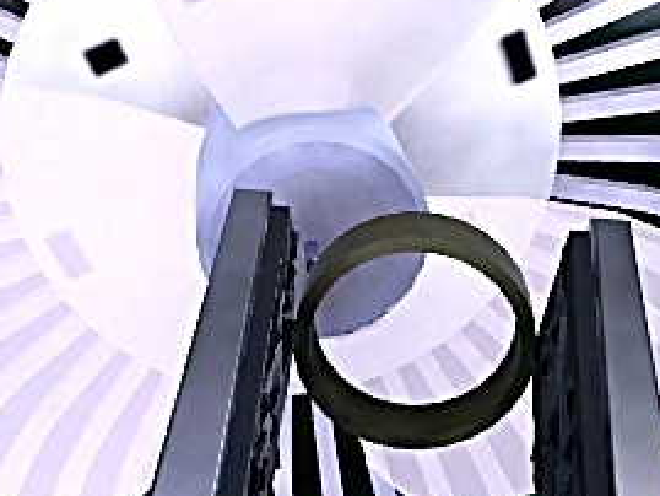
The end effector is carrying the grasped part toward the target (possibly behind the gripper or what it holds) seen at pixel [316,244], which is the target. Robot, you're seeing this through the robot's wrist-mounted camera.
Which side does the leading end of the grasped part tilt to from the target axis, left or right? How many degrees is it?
10.7° right
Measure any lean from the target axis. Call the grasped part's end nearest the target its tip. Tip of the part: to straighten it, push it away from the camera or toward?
Toward
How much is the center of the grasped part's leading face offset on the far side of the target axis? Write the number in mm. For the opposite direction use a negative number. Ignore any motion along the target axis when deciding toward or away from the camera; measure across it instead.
9
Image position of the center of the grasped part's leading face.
[414, 319]
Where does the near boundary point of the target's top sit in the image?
[279, 140]
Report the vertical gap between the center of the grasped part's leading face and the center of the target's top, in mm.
10
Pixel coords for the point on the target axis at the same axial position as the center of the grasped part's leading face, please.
[325, 279]
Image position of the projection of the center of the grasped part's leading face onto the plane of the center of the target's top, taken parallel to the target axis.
[399, 282]
